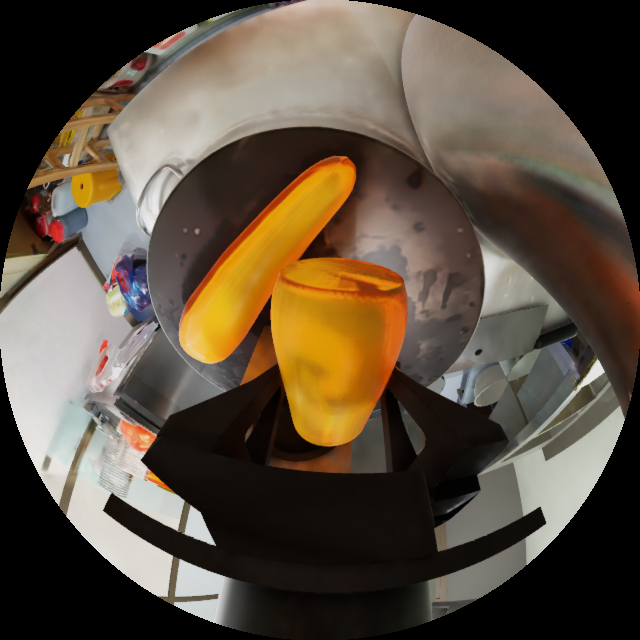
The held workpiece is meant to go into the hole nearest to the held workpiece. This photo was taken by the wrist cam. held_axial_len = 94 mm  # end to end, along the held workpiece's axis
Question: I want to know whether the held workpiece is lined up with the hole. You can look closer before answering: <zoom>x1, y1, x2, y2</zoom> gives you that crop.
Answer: <zoom>150, 210, 440, 500</zoom>
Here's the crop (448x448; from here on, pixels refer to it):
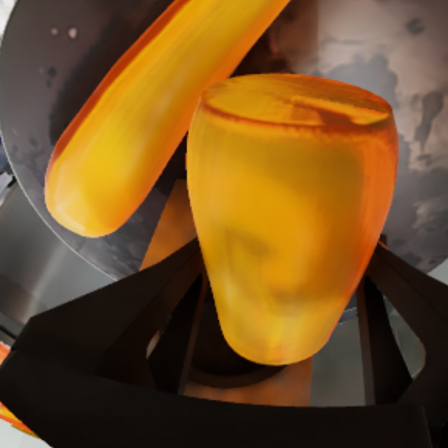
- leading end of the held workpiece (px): [277, 322]
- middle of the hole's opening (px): [231, 325]
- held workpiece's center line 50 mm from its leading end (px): [287, 230]
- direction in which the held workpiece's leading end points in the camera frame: [-0.04, 0.87, 0.49]
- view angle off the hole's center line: 24°
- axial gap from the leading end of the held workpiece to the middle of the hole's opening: 5.0 mm
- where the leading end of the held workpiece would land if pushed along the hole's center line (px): [277, 327]
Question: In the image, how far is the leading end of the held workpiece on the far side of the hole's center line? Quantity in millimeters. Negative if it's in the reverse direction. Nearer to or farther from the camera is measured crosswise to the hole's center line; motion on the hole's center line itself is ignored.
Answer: -1.0
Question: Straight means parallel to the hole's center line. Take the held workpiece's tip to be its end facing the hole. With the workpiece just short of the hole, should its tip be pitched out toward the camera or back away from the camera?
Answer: Back away from the camera
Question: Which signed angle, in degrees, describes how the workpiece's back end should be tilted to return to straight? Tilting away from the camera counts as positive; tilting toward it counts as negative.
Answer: -11°
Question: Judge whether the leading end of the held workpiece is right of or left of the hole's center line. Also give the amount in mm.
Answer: right, 19.3 mm
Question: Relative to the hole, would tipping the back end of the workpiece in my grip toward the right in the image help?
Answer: No
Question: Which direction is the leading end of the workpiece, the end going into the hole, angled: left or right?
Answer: left
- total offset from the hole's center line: 19.4 mm
